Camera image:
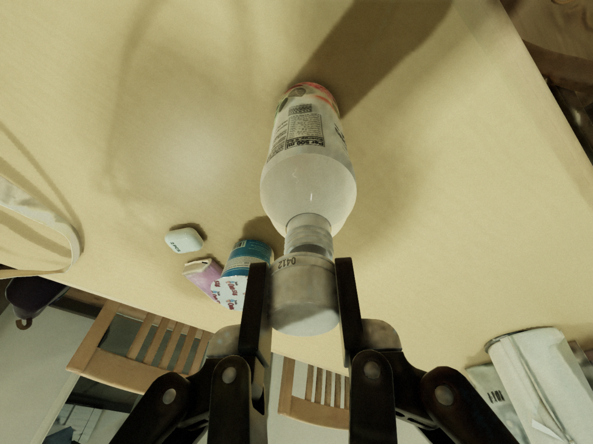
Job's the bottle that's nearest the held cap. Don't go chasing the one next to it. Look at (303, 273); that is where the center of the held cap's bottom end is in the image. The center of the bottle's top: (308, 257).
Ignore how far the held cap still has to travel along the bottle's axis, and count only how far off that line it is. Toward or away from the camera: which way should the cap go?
Away from the camera
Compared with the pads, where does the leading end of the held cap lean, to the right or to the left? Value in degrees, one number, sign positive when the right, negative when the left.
0
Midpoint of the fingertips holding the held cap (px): (302, 271)
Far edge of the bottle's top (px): (308, 272)
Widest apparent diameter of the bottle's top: 47 px
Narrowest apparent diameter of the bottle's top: 30 px
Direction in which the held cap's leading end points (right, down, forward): [0.02, -0.68, 0.73]
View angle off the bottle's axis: 51°
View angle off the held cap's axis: 54°
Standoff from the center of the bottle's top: 15.2 mm
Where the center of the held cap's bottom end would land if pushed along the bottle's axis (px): (303, 249)
